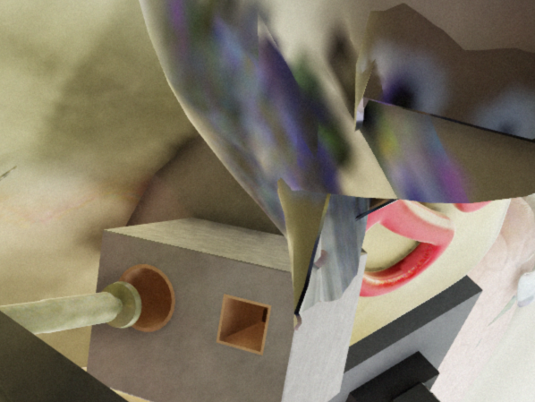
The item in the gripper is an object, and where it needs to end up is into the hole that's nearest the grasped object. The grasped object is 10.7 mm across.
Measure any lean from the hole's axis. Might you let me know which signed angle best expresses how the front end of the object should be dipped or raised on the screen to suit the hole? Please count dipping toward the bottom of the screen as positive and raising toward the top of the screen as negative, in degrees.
-4°
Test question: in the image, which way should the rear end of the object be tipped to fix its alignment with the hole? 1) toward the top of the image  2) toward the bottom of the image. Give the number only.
2
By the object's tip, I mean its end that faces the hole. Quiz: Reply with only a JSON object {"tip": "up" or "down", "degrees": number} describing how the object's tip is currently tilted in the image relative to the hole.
{"tip": "down", "degrees": 4}
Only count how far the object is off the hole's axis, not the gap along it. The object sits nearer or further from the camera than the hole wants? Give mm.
Further, 2.2 mm.
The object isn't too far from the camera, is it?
Yes, it is.
